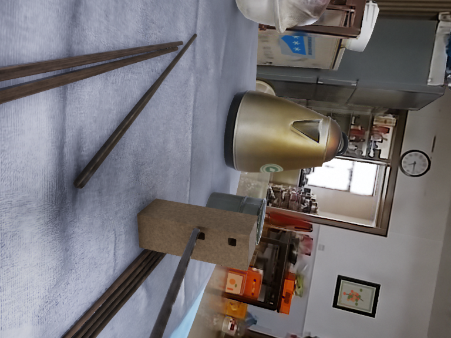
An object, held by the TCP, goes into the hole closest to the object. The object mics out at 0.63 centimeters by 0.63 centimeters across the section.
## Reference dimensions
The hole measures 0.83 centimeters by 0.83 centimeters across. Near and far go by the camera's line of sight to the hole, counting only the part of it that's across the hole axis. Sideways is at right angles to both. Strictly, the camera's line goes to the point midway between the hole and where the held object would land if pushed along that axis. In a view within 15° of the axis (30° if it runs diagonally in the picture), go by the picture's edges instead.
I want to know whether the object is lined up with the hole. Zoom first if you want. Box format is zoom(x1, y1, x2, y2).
zoom(140, 170, 240, 270)
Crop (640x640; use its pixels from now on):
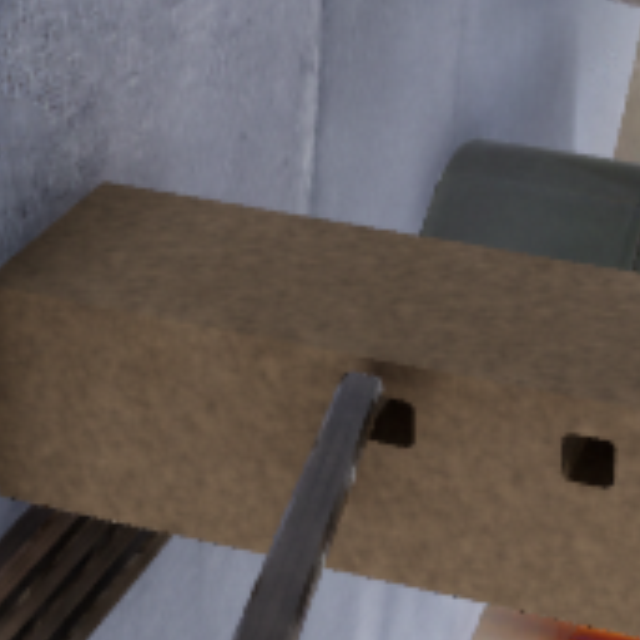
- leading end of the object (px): (361, 389)
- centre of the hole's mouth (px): (389, 421)
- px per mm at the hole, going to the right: 6.5
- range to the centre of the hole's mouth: 30.5 cm
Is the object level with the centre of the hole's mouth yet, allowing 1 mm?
no
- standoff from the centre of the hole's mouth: 5 mm
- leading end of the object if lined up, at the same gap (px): (376, 439)
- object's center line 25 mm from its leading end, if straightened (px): (294, 480)
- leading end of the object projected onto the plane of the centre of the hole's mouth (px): (374, 372)
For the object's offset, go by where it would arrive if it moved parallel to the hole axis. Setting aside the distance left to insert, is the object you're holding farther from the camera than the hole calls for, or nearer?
Nearer
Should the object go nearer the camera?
No
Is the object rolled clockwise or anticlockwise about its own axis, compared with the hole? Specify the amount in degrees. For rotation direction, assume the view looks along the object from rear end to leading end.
8° clockwise
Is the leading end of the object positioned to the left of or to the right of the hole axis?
left
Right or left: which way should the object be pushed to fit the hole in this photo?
It should be pushed to the right.
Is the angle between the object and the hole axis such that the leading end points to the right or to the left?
left
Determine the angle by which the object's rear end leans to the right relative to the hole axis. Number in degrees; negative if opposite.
5
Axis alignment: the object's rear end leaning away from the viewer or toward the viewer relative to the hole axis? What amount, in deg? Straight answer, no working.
19° toward
